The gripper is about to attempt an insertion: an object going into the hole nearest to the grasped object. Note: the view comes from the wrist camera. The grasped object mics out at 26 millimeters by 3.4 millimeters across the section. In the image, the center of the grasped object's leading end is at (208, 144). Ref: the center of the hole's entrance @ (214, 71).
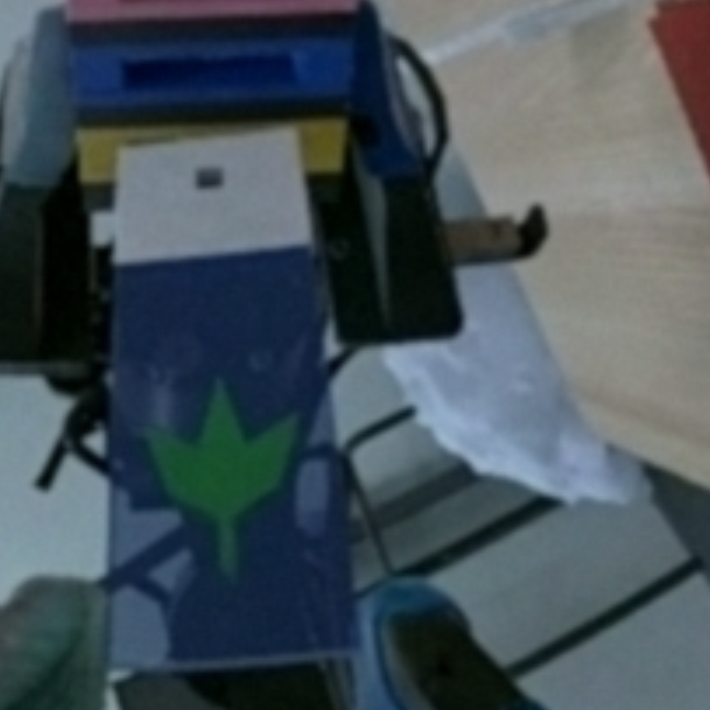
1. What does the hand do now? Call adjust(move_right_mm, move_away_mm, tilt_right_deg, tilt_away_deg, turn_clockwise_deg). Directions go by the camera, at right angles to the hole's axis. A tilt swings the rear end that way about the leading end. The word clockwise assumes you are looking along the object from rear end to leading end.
adjust(2.1, -2.6, 2, -5, 8)
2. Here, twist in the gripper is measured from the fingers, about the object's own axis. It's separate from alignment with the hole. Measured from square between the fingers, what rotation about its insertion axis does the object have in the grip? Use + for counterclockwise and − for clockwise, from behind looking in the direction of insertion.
6°
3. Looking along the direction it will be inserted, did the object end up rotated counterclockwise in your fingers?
Yes
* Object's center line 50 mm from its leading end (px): (223, 449)
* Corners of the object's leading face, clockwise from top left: (118, 146), (296, 126), (297, 143), (122, 162)
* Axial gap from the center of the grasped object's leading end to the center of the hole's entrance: 14.5 mm
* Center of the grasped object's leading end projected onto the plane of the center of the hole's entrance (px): (202, 87)
